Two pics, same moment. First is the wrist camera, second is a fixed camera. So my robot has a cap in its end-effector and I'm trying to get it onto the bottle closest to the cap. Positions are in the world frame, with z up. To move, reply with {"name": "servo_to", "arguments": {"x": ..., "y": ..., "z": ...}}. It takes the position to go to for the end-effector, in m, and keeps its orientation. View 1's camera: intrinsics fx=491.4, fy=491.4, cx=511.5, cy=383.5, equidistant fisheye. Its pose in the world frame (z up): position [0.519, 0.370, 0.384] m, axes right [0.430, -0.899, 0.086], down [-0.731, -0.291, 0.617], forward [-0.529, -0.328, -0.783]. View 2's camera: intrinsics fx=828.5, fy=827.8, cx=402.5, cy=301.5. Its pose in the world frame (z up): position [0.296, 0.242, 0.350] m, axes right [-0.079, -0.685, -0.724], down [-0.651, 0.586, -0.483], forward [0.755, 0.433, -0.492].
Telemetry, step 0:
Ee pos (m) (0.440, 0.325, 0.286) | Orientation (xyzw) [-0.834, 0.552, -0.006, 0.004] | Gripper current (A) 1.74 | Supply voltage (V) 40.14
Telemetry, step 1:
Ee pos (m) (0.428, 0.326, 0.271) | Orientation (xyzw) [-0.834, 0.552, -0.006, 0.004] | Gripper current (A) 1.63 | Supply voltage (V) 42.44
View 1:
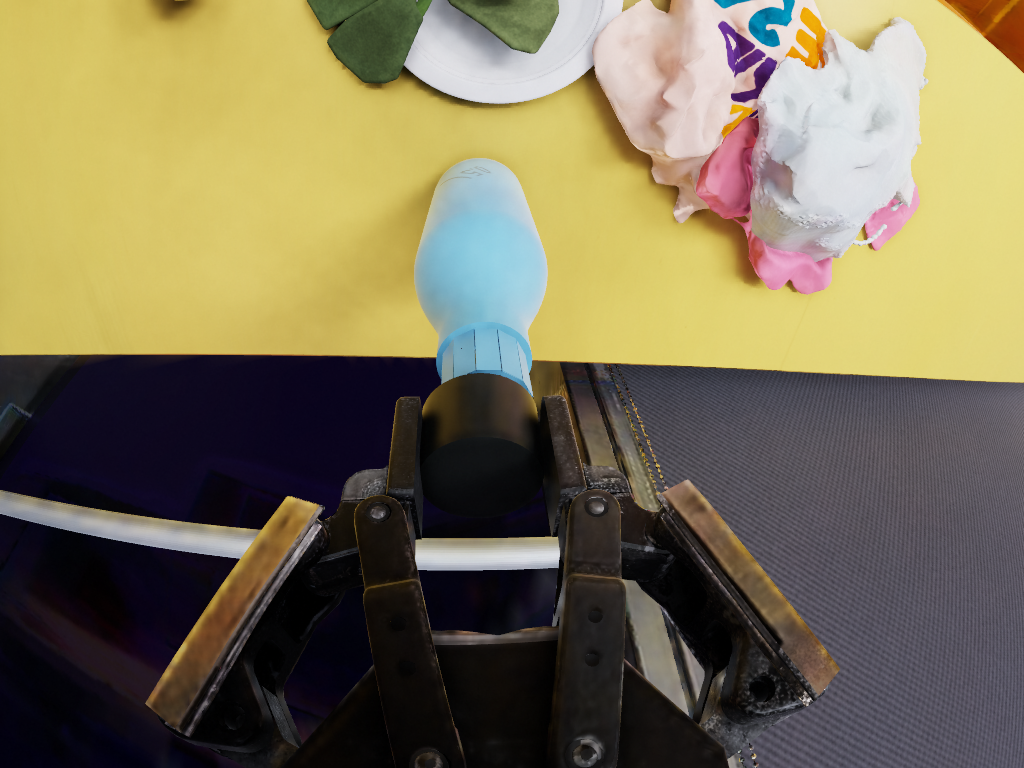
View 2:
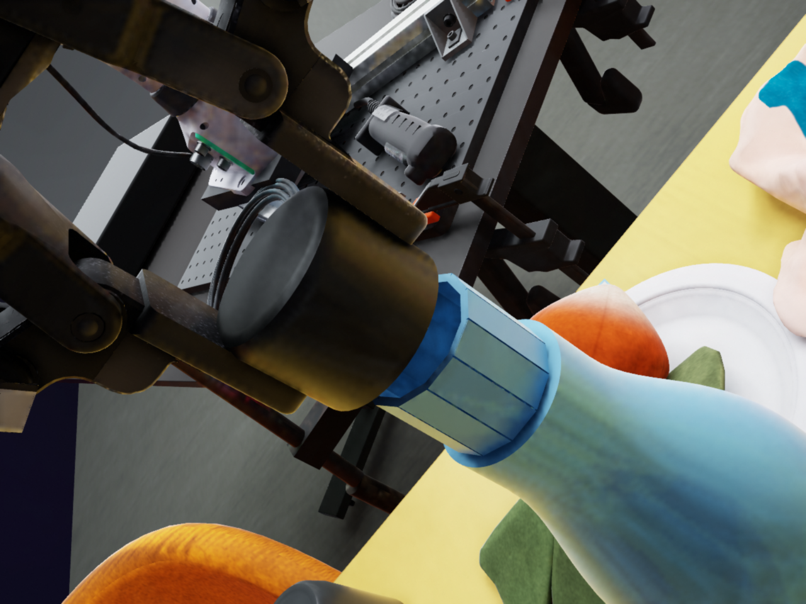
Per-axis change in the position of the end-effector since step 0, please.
(-0.012, 0.001, -0.015)

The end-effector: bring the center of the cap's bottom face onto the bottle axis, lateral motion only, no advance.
{"name": "servo_to", "arguments": {"x": 0.427, "y": 0.323, "z": 0.271}}
